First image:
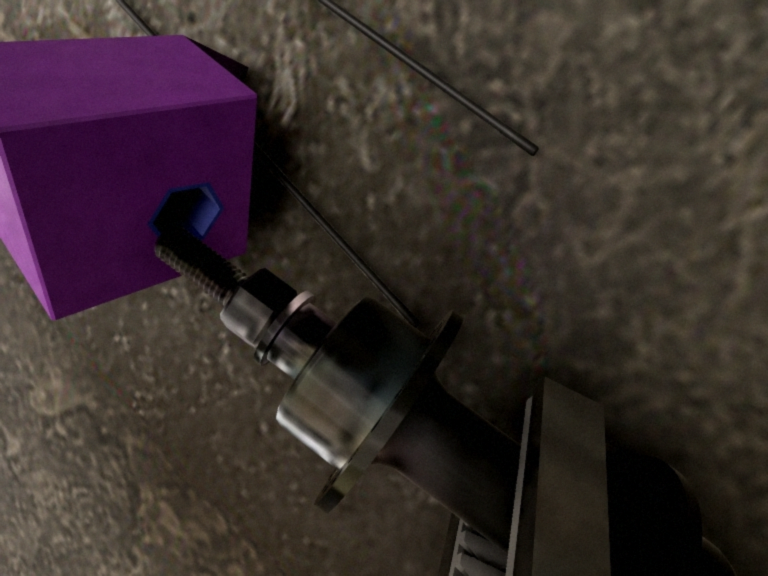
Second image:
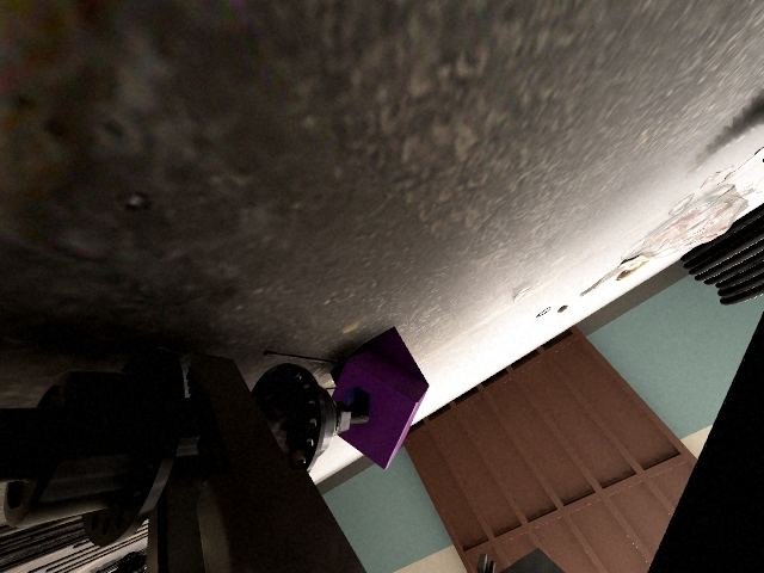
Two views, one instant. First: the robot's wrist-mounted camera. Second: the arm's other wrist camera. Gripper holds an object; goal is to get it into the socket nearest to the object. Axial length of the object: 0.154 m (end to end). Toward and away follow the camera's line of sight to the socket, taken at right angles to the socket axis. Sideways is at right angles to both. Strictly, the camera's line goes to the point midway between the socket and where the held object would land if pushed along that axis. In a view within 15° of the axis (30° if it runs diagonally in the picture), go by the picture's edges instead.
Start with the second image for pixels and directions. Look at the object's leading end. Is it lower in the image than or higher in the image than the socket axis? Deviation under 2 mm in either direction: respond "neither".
Lower

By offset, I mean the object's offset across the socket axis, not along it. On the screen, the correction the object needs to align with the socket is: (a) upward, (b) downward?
(a) upward

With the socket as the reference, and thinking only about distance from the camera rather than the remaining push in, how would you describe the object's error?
Closer to the camera than the target

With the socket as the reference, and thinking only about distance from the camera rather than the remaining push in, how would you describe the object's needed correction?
Further from the camera

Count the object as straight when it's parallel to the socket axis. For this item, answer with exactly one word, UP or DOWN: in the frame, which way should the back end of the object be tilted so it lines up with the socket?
DOWN

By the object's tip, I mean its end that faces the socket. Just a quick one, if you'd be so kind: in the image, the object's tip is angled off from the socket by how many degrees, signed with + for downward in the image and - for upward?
+20°

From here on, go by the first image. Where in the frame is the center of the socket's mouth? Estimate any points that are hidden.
[187, 215]

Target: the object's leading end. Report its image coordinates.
[166, 239]

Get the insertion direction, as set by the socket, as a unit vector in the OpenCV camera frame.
[-0.67, -0.62, 0.41]

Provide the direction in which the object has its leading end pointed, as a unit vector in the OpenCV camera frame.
[-0.81, -0.58, 0.08]

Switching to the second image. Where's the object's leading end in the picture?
[364, 415]

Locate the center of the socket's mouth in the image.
[358, 400]

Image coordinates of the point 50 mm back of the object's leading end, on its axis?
[288, 421]

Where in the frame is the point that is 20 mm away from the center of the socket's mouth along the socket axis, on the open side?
[340, 414]

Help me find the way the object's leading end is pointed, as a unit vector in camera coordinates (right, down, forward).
[0.53, 0.30, 0.79]

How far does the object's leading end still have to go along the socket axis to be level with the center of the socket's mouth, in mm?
6.6 mm

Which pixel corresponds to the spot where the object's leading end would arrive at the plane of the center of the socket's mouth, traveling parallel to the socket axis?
[369, 411]

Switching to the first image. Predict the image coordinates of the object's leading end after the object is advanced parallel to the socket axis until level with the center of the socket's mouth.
[150, 220]

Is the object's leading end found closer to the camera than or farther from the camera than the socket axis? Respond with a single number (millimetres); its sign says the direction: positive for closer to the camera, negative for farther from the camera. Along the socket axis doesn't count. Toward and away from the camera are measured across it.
5.1

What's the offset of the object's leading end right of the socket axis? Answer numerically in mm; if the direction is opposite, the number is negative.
-6.3

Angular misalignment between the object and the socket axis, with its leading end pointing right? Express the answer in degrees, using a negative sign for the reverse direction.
-11
